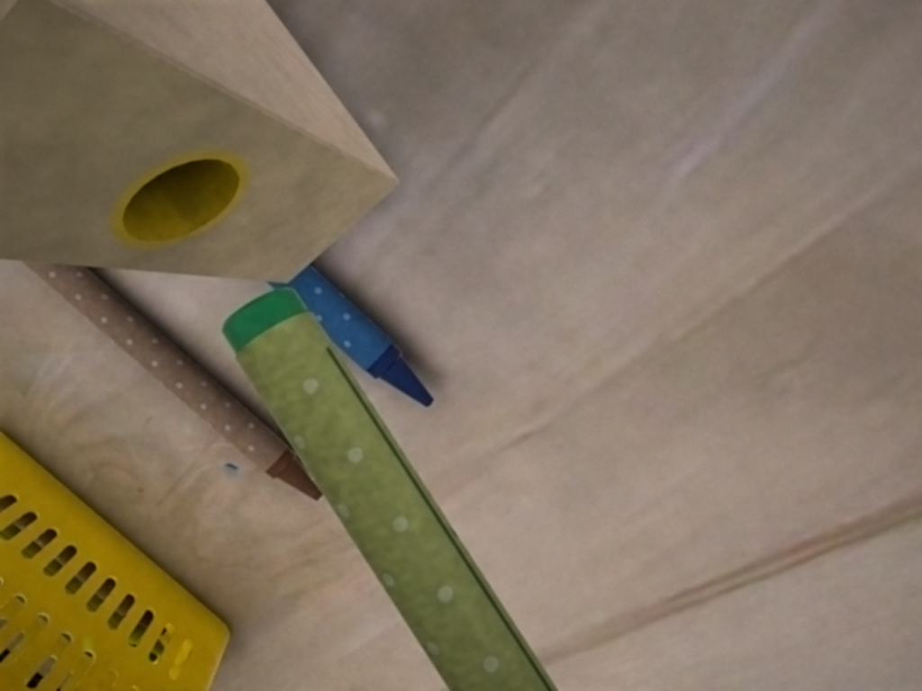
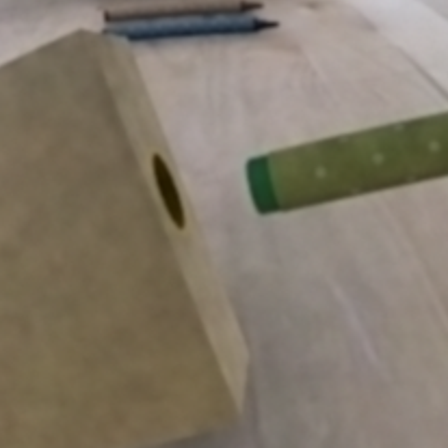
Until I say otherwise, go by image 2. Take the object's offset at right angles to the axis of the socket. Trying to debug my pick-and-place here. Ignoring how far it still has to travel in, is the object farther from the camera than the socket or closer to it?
Closer
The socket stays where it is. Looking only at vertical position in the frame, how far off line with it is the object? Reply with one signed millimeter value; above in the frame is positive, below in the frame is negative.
-3.2 mm
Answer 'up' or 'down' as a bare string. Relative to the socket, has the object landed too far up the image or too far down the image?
down
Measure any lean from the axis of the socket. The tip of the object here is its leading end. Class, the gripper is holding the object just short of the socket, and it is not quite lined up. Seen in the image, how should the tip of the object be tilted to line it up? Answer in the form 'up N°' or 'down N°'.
down 5.4°
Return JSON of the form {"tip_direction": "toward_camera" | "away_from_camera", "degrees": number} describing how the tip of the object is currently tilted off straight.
{"tip_direction": "away_from_camera", "degrees": 3.5}
